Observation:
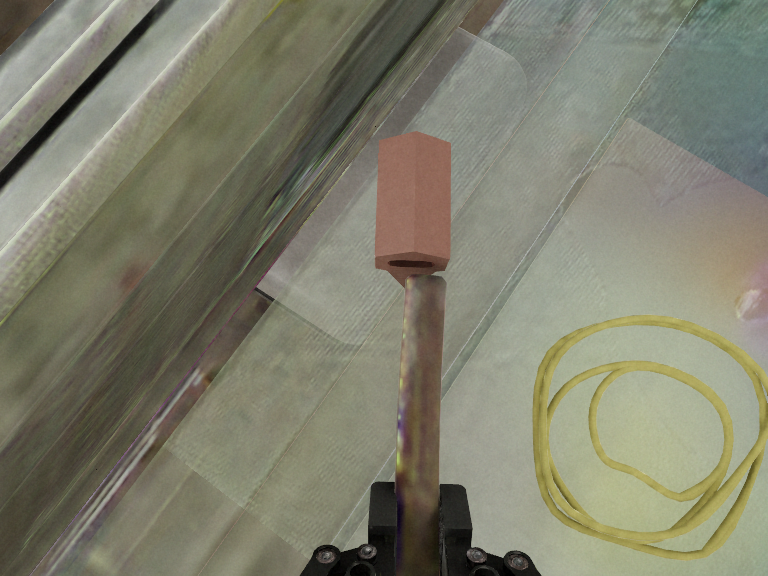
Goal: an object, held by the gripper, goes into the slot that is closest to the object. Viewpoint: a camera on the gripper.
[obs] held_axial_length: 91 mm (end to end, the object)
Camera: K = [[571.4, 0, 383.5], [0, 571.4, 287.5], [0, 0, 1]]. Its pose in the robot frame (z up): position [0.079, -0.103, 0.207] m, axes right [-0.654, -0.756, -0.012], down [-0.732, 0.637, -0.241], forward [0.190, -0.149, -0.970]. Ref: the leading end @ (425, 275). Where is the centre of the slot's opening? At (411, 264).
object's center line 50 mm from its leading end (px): (420, 439)
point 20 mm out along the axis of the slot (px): (409, 326)
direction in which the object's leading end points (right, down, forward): [0.04, -0.98, 0.20]
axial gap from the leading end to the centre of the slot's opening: 3 mm
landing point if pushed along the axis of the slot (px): (425, 265)
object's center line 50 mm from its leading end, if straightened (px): (423, 440)
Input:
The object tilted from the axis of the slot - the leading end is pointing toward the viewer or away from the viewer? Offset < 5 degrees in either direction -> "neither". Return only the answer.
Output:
neither
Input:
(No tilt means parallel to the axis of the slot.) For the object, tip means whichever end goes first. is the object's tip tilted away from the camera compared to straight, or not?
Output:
no
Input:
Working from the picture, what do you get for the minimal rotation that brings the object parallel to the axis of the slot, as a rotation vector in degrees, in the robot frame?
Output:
[2, 2, 1]
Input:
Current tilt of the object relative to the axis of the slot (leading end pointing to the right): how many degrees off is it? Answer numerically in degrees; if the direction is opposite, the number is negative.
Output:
1
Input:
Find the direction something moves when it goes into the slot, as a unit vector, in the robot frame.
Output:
[0.73, -0.68, 0.00]
